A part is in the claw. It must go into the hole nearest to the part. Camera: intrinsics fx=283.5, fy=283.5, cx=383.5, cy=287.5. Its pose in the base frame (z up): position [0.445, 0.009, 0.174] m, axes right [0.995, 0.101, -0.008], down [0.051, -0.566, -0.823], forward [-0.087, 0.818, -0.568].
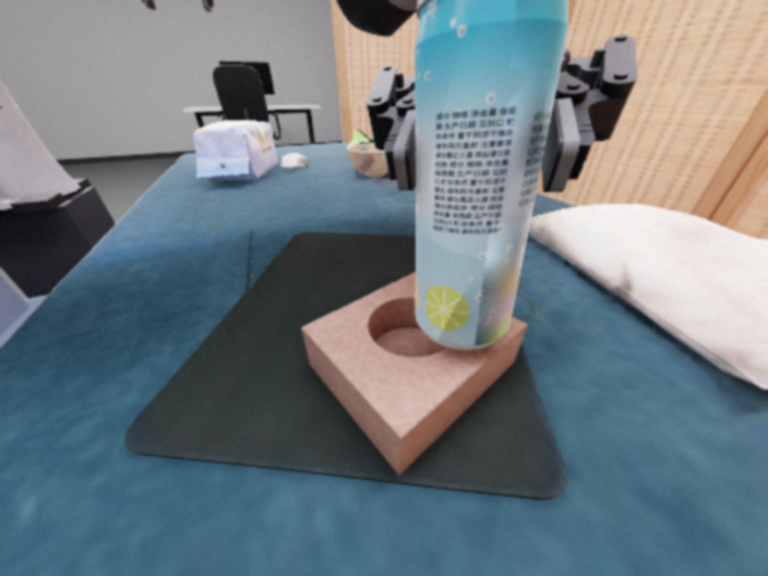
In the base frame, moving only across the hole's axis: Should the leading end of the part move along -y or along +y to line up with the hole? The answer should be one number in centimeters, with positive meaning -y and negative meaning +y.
-0.29

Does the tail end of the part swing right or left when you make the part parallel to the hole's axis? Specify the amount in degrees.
Right, 4°

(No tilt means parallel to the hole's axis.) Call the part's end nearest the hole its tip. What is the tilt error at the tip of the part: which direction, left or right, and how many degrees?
Right, 4°

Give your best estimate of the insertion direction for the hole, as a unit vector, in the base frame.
[0.00, 0.00, -1.00]
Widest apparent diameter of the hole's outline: 89 px
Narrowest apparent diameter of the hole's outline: 59 px

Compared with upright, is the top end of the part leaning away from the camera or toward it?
away
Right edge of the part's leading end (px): (502, 327)
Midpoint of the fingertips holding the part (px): (475, 169)

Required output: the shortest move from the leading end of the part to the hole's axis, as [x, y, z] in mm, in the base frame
[-29.8, 2.9, 0.0]
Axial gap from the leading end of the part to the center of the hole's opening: 0.44 cm

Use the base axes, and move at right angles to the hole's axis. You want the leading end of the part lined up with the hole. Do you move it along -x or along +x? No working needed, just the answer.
-x
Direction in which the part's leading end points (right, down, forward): [0.06, 0.87, 0.49]
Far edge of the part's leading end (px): (460, 303)
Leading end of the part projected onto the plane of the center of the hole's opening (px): (459, 329)

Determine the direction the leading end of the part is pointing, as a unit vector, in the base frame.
[0.06, -0.08, -0.99]
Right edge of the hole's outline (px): (457, 330)
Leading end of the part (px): (460, 324)
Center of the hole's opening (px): (412, 323)
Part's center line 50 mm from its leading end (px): (466, 249)
